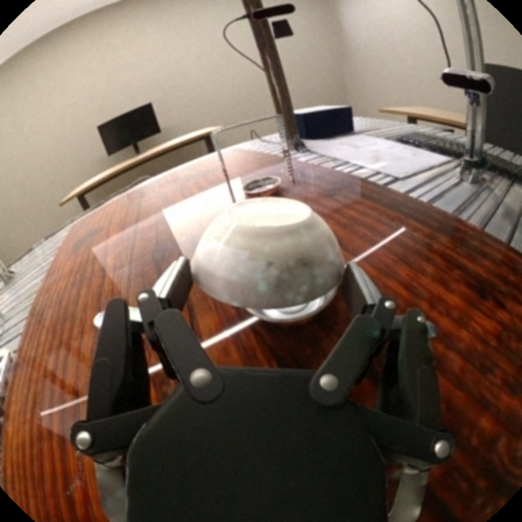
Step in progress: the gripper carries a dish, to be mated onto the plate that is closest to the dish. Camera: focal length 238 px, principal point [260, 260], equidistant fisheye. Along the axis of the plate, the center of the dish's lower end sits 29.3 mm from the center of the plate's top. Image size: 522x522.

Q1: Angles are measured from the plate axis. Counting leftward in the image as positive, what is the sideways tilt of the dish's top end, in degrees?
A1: -12°
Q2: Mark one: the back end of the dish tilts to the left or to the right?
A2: right
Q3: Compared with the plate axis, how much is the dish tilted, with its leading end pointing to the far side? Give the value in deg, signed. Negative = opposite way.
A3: -7
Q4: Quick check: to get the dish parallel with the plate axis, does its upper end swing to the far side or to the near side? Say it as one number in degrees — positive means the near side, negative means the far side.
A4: 7
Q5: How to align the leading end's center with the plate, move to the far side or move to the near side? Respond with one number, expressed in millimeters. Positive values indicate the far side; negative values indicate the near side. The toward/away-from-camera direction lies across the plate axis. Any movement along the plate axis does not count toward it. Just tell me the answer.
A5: 6.0
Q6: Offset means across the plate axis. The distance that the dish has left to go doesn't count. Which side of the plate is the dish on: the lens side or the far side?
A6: the lens side
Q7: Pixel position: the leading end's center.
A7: [268, 256]
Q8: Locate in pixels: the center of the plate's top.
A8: [287, 279]
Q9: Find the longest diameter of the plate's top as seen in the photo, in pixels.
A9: 101 px
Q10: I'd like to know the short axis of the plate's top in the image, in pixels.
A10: 72 px
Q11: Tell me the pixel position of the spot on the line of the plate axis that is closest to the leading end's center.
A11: [280, 248]
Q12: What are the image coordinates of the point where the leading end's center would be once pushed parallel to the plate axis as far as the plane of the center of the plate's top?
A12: [276, 287]
